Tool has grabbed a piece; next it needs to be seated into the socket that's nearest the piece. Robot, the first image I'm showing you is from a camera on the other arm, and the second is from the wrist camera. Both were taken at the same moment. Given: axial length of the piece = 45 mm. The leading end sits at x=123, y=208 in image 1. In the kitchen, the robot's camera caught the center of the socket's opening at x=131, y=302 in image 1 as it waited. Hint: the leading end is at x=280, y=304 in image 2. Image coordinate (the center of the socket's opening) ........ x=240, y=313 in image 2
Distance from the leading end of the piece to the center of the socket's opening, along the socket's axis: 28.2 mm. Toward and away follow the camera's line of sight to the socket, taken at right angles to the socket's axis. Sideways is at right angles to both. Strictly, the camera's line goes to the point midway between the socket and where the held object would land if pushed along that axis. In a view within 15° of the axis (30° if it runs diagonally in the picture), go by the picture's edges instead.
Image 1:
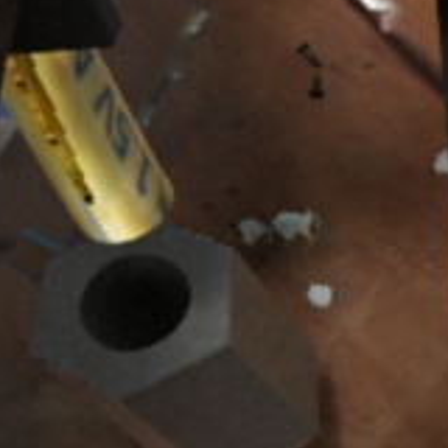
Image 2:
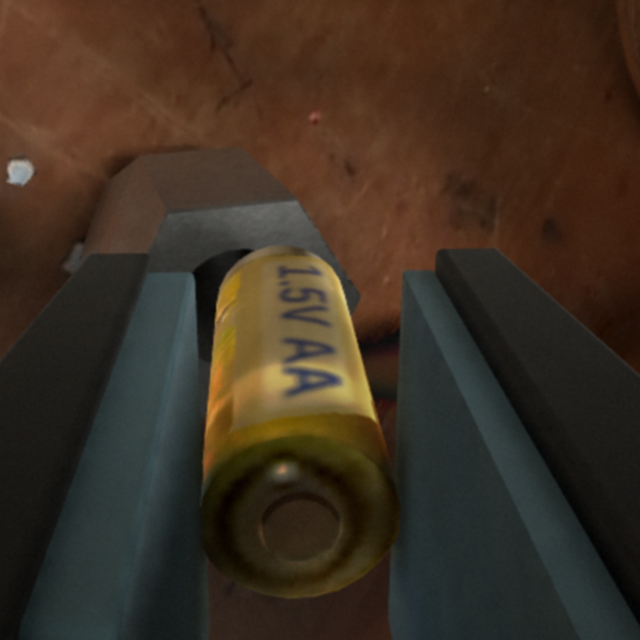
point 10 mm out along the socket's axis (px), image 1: x=104, y=273
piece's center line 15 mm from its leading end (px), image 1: x=79, y=133
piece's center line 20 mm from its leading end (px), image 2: x=287, y=378
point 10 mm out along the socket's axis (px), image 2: x=254, y=337
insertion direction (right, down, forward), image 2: [-0.21, -0.36, 0.91]
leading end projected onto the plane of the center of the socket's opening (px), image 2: x=236, y=240
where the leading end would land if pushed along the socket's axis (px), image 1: x=199, y=298
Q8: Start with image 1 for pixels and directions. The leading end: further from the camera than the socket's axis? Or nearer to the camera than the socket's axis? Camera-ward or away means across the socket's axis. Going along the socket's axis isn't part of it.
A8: nearer
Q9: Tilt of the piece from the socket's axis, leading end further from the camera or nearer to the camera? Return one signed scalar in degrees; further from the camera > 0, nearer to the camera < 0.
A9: -9
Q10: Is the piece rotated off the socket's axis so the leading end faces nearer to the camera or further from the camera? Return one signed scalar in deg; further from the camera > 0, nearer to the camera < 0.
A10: -9
